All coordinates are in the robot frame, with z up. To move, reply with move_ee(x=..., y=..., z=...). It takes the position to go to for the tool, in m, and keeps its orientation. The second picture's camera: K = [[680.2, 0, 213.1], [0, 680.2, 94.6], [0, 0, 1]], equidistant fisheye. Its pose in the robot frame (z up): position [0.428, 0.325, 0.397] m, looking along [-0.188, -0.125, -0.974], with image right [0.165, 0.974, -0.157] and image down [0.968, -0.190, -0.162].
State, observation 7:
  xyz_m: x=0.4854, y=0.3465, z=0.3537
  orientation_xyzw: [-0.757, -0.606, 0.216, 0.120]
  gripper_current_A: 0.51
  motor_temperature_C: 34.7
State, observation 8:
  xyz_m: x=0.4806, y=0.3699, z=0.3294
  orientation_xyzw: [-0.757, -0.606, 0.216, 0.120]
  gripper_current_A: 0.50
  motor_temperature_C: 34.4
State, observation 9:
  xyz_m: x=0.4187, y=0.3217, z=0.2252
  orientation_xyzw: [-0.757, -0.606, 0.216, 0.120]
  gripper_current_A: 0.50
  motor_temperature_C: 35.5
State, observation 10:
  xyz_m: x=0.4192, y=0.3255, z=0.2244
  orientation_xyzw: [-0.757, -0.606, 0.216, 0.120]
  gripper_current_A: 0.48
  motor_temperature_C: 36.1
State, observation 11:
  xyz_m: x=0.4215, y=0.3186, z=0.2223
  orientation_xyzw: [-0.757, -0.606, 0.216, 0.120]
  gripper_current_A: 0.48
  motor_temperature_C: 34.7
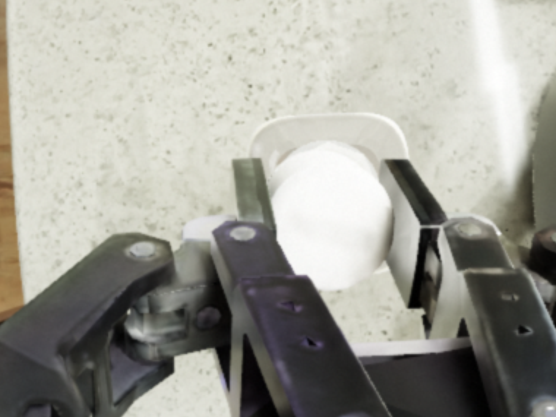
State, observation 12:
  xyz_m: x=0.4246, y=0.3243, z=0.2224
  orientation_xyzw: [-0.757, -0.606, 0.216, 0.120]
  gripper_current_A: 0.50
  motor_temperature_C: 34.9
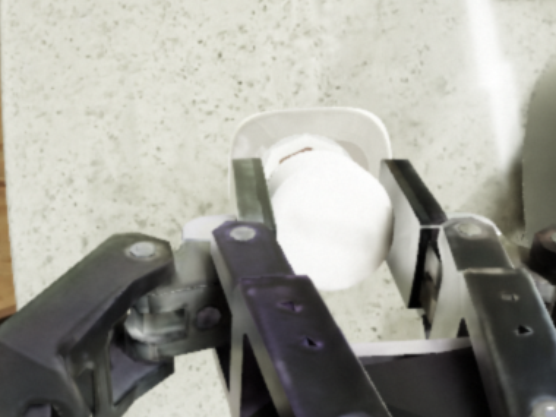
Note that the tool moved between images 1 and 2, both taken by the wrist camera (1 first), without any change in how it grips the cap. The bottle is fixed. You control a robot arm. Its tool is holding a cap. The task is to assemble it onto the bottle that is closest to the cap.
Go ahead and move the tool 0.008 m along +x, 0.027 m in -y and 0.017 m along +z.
move_ee(x=0.4326, y=0.2973, z=0.2394)

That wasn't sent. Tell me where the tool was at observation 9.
x=0.4187, y=0.3217, z=0.2252
